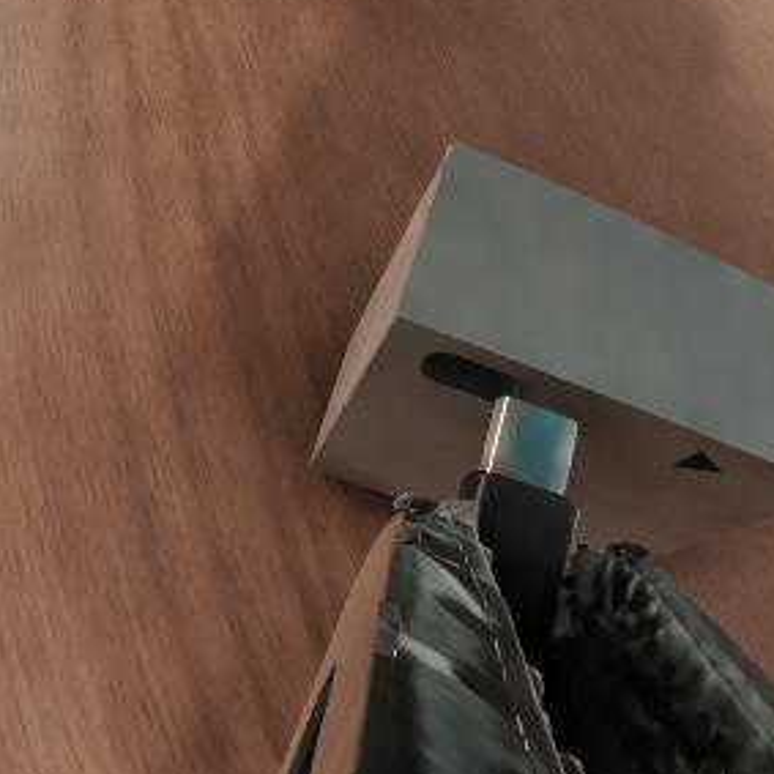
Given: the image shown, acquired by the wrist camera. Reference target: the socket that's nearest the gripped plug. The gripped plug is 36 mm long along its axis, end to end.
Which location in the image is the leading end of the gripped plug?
(538, 411)

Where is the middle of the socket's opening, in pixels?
(478, 380)

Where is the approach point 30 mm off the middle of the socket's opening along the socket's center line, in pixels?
(401, 679)

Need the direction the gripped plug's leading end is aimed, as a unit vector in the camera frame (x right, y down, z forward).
[0.24, -0.89, 0.38]

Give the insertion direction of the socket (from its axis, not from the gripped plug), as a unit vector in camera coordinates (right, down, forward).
[0.23, -0.88, 0.42]

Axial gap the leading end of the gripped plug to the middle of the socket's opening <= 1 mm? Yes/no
No

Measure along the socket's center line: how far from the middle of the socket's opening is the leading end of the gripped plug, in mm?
3.4 mm

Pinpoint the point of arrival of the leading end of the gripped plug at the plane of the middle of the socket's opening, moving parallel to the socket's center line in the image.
(544, 380)

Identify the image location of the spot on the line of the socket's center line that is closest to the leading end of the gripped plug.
(470, 410)

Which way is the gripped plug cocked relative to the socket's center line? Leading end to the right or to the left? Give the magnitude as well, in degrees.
0 degrees

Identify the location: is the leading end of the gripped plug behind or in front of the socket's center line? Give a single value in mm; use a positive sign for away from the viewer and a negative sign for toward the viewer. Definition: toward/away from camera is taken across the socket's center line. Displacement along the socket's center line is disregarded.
-3.4

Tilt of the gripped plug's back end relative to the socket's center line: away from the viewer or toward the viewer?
Away

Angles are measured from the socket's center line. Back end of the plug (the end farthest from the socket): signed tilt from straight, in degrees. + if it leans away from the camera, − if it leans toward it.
2°
